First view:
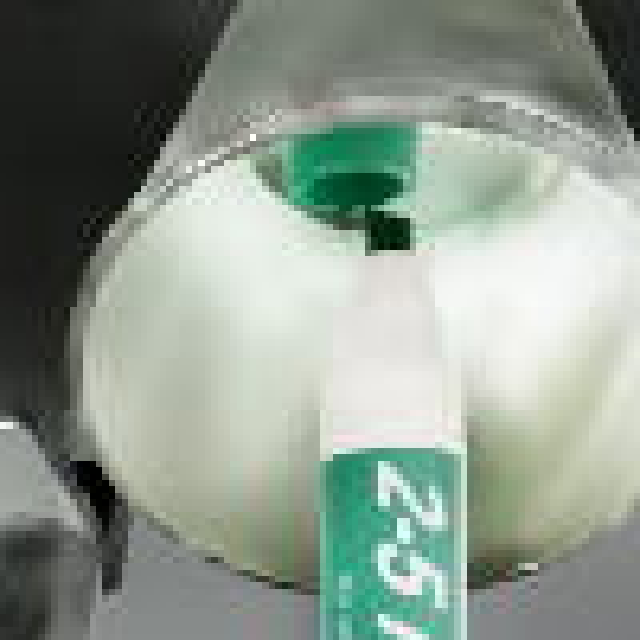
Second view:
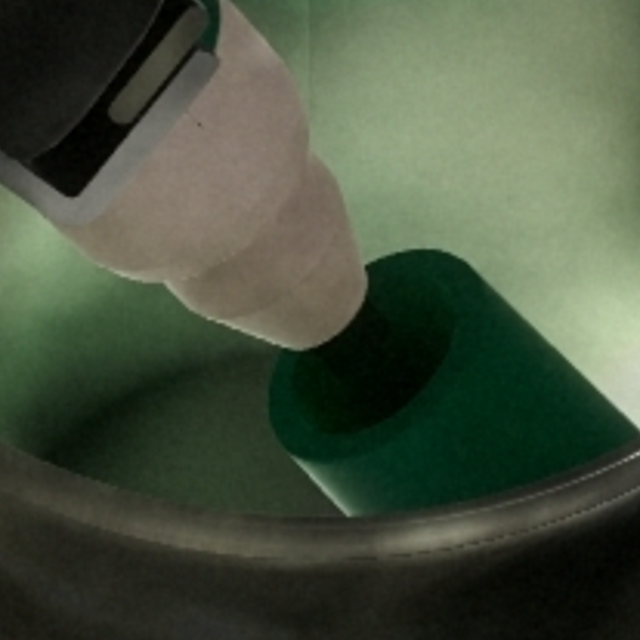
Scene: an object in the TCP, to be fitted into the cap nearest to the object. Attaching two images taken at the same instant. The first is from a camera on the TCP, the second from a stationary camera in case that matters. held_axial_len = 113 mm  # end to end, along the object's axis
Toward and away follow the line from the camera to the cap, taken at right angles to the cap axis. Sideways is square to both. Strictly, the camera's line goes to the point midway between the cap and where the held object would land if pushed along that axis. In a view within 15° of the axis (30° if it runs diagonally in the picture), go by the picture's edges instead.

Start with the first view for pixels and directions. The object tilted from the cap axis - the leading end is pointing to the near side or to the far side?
far side
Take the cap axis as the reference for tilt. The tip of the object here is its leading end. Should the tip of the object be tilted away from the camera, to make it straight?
No
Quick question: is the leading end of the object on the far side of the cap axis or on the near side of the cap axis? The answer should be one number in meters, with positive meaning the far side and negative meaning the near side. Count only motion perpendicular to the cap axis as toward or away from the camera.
-0.0039
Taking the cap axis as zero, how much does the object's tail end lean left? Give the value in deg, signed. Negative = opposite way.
-0.7
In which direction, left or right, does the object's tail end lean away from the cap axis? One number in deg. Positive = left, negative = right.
-0.7
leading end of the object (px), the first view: [384, 208]
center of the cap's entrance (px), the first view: [353, 189]
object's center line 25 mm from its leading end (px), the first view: [385, 415]
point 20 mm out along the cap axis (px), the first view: [351, 352]
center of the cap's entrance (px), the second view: [373, 352]
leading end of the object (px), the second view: [375, 354]
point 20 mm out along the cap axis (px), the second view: [191, 167]
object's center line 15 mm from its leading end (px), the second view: [244, 215]
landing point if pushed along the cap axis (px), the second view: [410, 391]
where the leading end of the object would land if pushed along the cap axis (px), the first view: [385, 175]
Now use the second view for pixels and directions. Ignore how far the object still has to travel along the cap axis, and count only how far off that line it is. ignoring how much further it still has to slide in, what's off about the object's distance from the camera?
it's too close
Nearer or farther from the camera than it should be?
nearer
